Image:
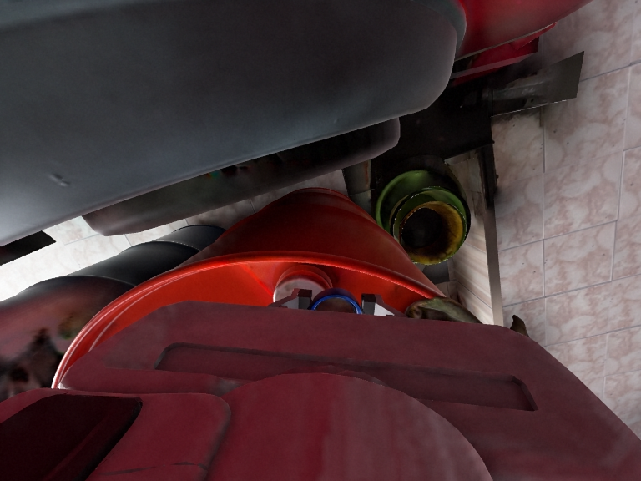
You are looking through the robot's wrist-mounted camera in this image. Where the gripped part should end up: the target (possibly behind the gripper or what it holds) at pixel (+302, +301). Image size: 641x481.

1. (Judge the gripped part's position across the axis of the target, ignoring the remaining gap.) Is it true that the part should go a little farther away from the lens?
Yes
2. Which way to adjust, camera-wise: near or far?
Far.
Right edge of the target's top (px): (332, 302)
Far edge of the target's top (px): (302, 325)
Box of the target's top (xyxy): [273, 274, 331, 325]
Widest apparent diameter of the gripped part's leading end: 49 px
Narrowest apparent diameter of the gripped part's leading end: 42 px
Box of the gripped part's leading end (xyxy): [310, 287, 359, 329]
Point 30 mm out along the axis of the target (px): (299, 322)
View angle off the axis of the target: 33°
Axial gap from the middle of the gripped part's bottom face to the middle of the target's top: 2.01 cm
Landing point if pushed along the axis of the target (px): (333, 295)
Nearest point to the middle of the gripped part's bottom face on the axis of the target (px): (300, 314)
